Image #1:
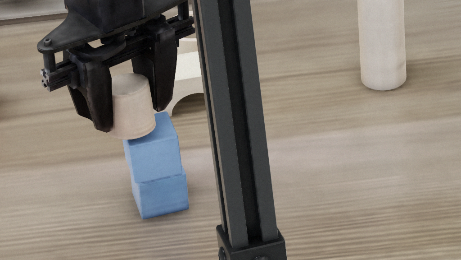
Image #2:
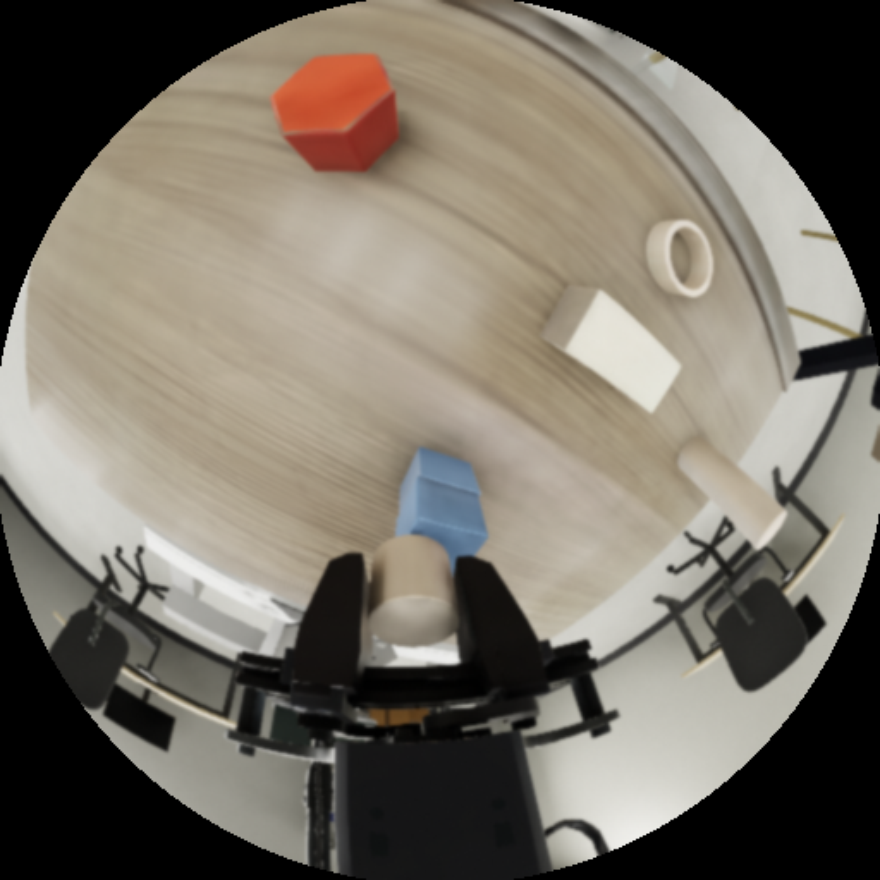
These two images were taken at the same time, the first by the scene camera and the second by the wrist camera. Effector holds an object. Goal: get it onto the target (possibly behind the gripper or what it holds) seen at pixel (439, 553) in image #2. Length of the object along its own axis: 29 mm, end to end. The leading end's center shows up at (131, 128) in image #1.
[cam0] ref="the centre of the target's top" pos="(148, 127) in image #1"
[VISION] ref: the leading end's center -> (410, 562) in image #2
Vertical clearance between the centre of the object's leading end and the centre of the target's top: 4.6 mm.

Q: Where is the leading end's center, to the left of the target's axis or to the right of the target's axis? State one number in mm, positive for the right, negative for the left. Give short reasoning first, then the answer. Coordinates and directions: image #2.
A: Leading end at (410, 562), target at (439, 553)
Gap along the axis ≈ 4.6 mm
Pushed straight on, it lands at (410, 553)
Its miss has a component of 29.1 px to the left
Scale that way ≈ 2.59 px/mm
Offset = 29.1 / 2.59 = 11.2 mm
Final answer: -11.2

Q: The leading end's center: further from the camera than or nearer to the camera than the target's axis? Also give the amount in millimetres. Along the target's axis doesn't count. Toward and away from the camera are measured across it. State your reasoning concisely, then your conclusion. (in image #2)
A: Image #2: leading end at (410, 562), target at (439, 553)
Image #1: leading end at (131, 128), target at (148, 127)
Let g be the gap along the axis, d the offset away from image #2's camera, and s the offset to the right in image #2
s ≈ -11.3 mm
In image #2 it looks 2.7 mm out along the axis: 0.77 g + 0.64 d + 0.04 s = 2.7
In image #1 it looks 0.7 mm out along the axis: 0.83 g - 0.47 d + 0.31 s = 0.7
Solving: g = 4.7 mm, d = -0.7 mm
Final answer: Nearer, 0.7 mm

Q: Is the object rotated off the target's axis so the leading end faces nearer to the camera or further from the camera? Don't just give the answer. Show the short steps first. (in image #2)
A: If it were straight, the object would be seen about 52° from end-on
It's seen about 44° from end-on
Its rear end leans 52 - 44 = 8° nearer to the camera, so its leading end points further from the camera
Final answer: Further
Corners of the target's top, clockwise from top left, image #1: (119, 119), (167, 109), (178, 135), (129, 146)
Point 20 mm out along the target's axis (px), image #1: (145, 99)
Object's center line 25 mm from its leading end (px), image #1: (125, 90)
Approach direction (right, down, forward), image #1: [0.07, 0.82, 0.57]
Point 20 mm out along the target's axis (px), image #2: (444, 595)
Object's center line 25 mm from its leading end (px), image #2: (413, 615)
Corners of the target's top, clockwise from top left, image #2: (417, 519), (490, 537), (457, 579), (392, 565)
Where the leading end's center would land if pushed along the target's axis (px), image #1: (132, 135)

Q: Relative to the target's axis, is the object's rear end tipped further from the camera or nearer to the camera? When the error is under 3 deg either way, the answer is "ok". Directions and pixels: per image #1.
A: Further

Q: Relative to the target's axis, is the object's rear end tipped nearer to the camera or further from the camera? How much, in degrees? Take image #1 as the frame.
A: Further, 8 deg

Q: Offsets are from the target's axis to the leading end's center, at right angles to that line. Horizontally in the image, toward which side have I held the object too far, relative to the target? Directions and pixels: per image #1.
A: The left.
